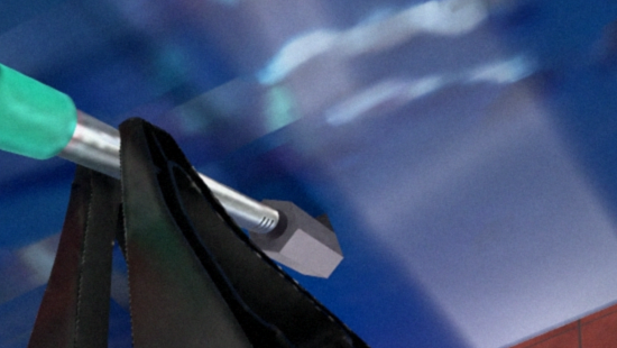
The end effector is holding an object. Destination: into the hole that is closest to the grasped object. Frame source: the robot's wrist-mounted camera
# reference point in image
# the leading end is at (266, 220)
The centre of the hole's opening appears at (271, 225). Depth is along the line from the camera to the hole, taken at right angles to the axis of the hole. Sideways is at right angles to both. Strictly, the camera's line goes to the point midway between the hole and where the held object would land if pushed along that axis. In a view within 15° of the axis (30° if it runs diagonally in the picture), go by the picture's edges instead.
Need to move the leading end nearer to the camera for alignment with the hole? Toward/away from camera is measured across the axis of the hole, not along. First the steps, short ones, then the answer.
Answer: Leading end at (266, 220), hole at (271, 225)
Gap along the axis ≈ 7.1 mm
Pushed straight in, it lands at (275, 225)
Its miss has a component of 4.1 px nearer to the camera
Scale that way ≈ 2.57 px/mm
Offset = 4.1 / 2.57 = 1.6 mm
Answer: No
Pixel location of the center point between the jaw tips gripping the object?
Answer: (123, 146)
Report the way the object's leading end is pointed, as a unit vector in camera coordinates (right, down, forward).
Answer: [0.48, 0.27, 0.83]
